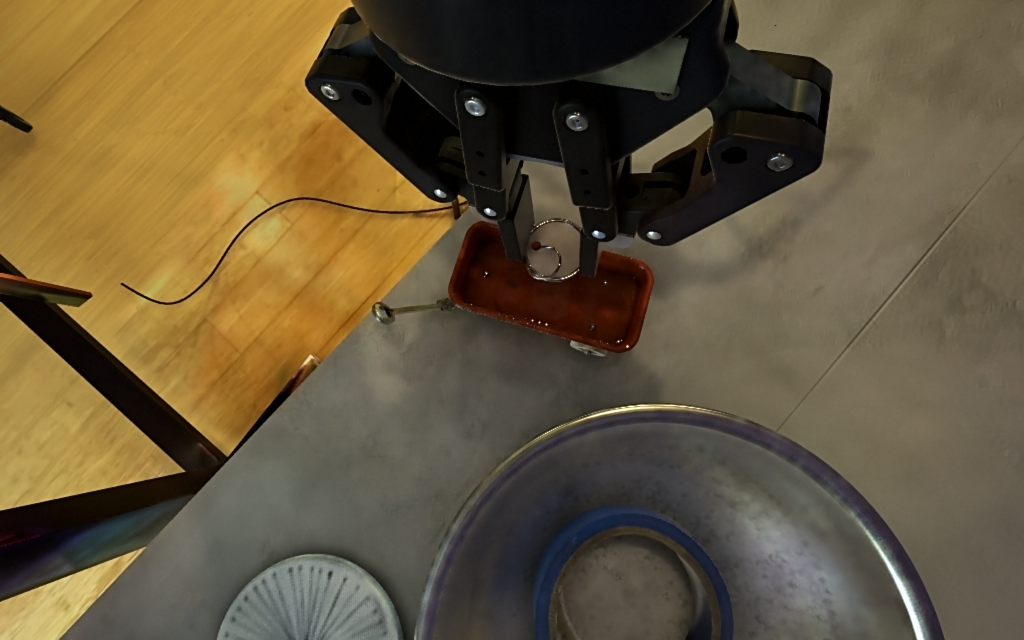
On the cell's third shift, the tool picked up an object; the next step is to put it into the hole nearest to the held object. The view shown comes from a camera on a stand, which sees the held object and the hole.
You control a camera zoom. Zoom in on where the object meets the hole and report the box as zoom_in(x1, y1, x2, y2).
zoom_in(340, 140, 720, 520)
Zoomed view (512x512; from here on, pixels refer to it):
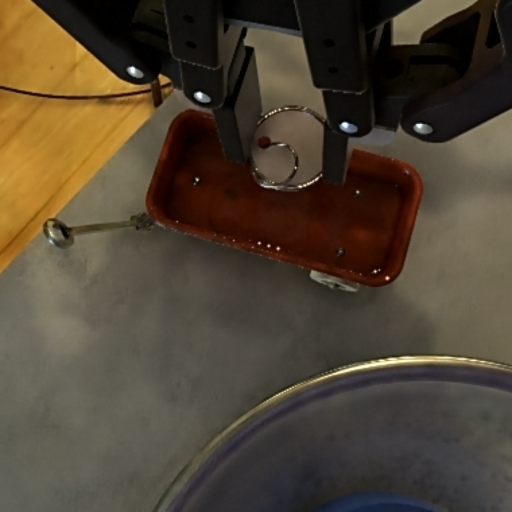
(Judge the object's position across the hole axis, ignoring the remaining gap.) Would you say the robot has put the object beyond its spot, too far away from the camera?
Yes
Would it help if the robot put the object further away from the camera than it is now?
No
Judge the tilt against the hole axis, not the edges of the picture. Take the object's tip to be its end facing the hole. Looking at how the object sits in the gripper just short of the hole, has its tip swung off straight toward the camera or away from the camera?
Its tip has swung 7.1° toward the camera.
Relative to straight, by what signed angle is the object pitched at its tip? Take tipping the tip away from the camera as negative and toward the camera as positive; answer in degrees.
+7.1°
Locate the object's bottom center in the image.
[288, 150]
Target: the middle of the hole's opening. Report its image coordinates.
[282, 193]
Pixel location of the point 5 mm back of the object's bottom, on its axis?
[287, 143]
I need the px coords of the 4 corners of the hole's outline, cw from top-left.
[181, 109], [420, 172], [391, 284], [147, 214]
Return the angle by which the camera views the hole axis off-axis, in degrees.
14.3
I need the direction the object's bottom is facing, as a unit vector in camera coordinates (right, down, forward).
[0.12, 0.29, 0.95]
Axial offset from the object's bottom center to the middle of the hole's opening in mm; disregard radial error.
Unclear from nearly end-on: about 20 to 45 mm. A side view would help.
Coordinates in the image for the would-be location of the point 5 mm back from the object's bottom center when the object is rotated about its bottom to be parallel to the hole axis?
[288, 145]
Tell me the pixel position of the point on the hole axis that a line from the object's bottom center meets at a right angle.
[283, 172]
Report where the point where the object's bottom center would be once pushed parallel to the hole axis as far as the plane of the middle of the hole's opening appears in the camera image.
[287, 173]
